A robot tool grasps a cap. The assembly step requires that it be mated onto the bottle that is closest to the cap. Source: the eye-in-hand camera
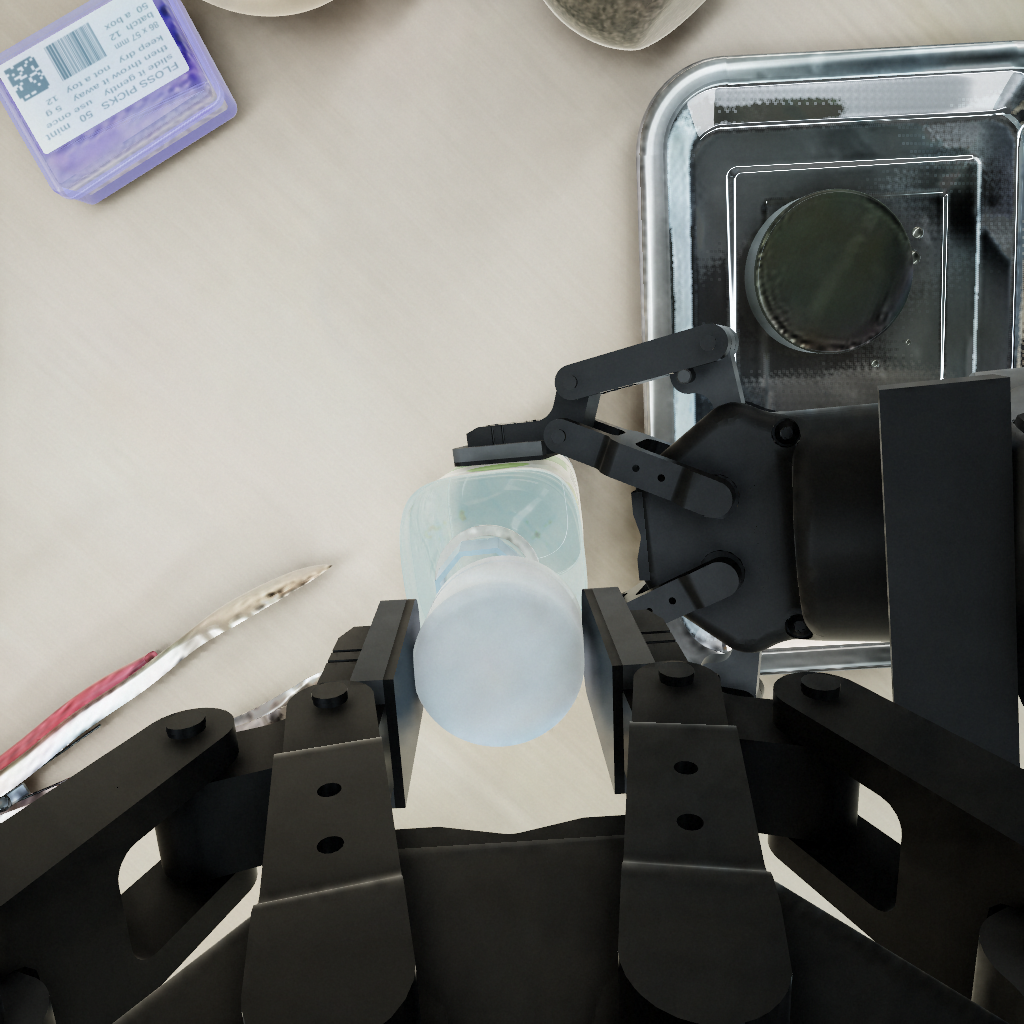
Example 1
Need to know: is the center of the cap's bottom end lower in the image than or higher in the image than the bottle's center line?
higher
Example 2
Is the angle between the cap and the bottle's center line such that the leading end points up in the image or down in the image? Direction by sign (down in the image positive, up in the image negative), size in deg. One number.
-2
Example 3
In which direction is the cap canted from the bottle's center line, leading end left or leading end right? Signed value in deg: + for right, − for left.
-1
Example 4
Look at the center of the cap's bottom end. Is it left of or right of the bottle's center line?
right
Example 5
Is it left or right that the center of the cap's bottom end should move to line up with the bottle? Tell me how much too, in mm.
5.3 mm left
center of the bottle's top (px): [483, 595]
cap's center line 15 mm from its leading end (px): [506, 657]
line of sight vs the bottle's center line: 14 degrees
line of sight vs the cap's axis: 19 degrees
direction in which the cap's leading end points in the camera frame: [-0.03, -0.18, 0.98]
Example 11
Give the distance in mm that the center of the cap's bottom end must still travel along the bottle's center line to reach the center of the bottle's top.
Hard to tell when looking along the axis: about 42 to 65 mm. A side view would settle it.
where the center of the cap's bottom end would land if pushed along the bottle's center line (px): [503, 570]
